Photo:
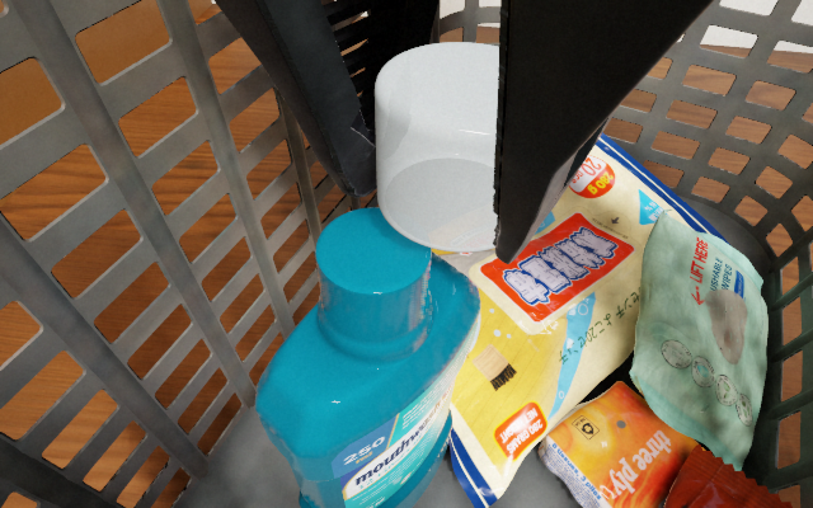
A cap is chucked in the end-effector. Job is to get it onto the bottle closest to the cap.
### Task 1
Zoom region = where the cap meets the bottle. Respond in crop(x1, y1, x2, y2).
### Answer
crop(140, 0, 620, 480)
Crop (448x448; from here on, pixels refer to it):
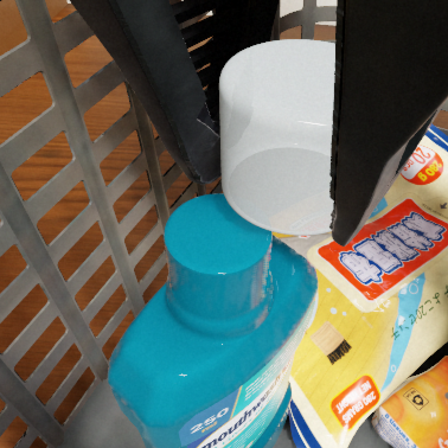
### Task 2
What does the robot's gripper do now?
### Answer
Swing the cap's tail end 4° toward the viewer, pivoting on its leading end. Shift the cap 17 mm to the left and 5 mm toward the viewer. Then push it straight on.
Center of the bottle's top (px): [218, 228]
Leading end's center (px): [294, 185]
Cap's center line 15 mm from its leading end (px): [301, 128]
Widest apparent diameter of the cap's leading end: 147 px
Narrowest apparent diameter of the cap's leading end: 93 px
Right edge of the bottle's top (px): [272, 231]
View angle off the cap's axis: 51°
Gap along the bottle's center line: 11 mm
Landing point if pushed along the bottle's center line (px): [289, 217]
